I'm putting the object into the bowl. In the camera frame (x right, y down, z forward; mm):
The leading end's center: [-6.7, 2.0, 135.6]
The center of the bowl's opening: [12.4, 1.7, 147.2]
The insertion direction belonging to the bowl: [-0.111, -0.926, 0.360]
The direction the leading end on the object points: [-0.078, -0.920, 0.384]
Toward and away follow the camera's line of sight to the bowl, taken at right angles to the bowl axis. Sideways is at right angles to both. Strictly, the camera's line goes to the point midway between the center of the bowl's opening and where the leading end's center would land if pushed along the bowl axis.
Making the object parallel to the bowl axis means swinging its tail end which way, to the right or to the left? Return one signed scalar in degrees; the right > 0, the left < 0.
+1.8

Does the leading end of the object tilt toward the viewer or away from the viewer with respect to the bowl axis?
Away

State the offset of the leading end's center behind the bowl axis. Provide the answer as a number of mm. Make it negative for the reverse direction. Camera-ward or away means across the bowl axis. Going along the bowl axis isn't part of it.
-12.0

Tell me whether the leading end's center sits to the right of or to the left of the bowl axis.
Left
